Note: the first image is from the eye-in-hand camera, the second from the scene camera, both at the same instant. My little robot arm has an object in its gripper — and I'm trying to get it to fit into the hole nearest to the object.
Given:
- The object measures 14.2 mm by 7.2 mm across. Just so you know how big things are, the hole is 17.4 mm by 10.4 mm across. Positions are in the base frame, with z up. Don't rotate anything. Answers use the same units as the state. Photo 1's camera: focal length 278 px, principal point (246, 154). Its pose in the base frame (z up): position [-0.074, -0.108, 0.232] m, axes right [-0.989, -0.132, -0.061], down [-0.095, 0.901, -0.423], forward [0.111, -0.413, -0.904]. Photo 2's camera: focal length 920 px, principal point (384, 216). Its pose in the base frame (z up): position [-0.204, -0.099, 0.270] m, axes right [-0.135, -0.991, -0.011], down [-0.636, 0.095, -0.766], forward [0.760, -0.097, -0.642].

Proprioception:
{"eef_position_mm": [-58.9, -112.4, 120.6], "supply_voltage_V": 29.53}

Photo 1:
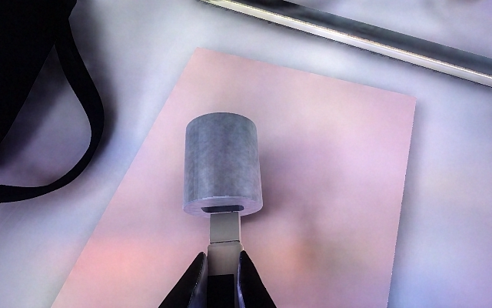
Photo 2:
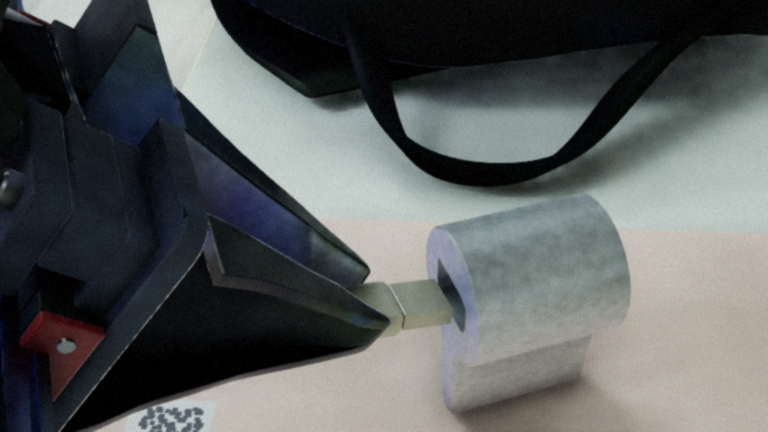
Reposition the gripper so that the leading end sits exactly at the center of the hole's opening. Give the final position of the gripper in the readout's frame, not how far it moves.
[-57.6, -114.5, 120.3]
